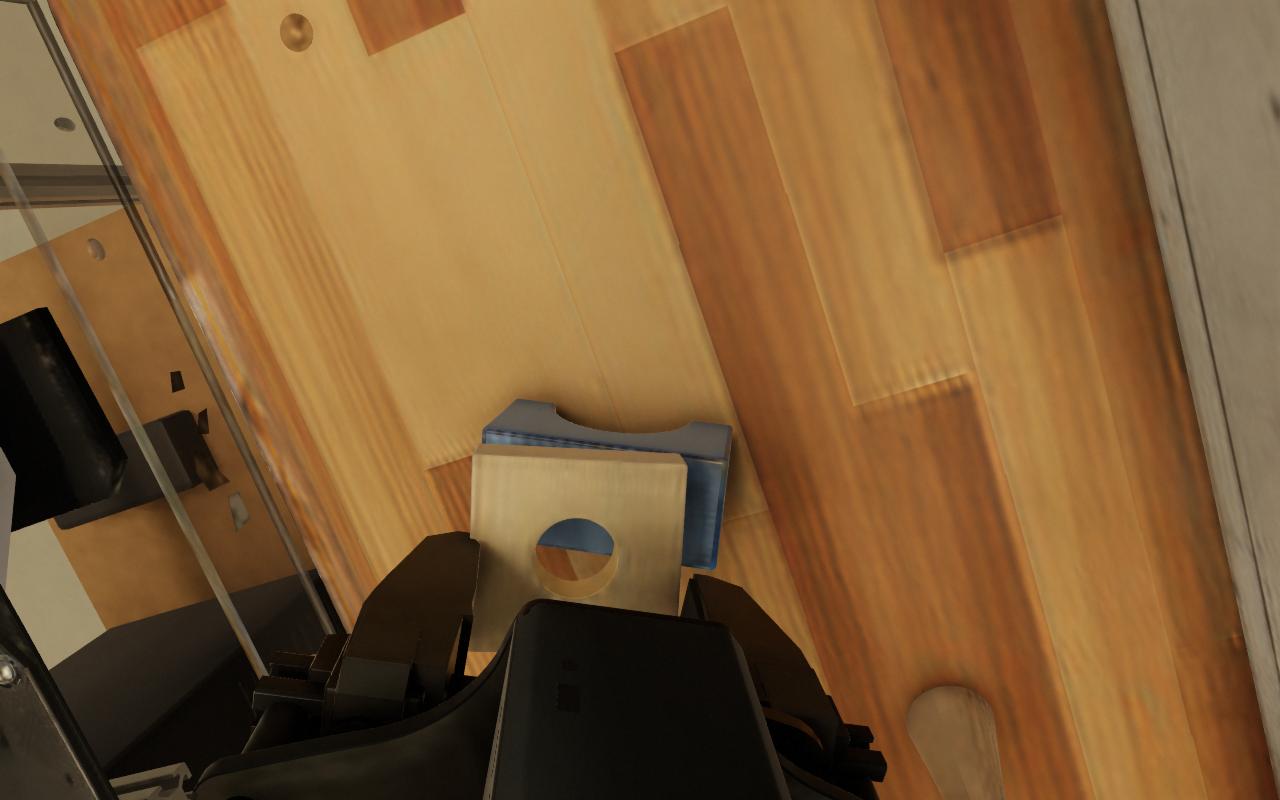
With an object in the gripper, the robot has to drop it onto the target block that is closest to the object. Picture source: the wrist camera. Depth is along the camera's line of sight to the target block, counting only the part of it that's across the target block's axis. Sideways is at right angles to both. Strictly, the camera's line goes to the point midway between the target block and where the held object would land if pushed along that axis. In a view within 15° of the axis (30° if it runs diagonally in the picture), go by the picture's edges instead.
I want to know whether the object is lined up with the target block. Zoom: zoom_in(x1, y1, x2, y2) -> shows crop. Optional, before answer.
zoom_in(340, 280, 840, 780)
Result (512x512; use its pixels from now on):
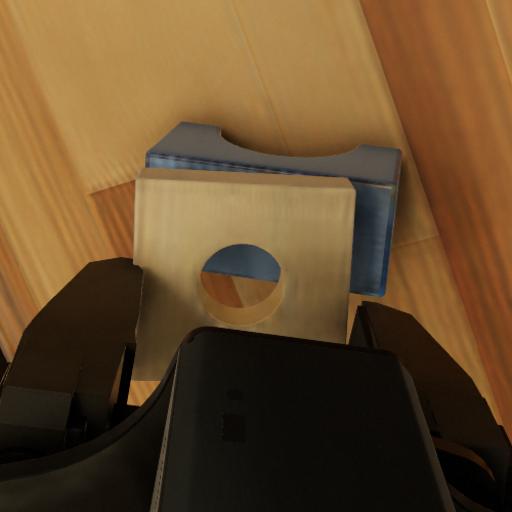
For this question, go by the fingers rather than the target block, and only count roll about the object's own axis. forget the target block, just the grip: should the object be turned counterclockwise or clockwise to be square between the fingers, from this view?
clockwise
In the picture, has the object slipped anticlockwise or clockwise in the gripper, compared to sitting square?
anticlockwise
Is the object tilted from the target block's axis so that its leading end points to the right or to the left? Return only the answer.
Left
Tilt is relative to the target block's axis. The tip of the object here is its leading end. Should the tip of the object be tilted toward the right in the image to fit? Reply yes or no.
yes
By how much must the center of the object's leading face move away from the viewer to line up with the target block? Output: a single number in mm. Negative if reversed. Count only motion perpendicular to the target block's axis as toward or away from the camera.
-0.4
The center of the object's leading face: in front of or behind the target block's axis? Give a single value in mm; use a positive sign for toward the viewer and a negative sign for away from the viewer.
-0.4
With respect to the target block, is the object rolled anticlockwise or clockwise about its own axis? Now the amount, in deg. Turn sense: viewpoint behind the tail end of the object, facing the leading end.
1° anticlockwise
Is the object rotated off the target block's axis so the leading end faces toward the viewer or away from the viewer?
Away
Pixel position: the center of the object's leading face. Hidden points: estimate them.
(241, 267)
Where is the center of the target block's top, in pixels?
(264, 225)
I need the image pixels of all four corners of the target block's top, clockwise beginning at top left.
(143, 150), (399, 183), (385, 300), (140, 264)
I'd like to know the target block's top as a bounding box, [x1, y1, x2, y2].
[140, 150, 399, 300]
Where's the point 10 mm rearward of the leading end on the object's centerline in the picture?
(243, 283)
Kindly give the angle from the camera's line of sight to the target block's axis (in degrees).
25
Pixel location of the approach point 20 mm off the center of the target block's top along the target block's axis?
(246, 260)
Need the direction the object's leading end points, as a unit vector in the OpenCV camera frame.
[-0.10, -0.16, 0.98]
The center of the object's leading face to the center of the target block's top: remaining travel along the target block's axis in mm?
22.8 mm
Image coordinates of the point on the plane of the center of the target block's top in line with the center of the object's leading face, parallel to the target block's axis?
(263, 226)
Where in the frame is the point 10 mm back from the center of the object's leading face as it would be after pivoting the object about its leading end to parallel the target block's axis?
(230, 288)
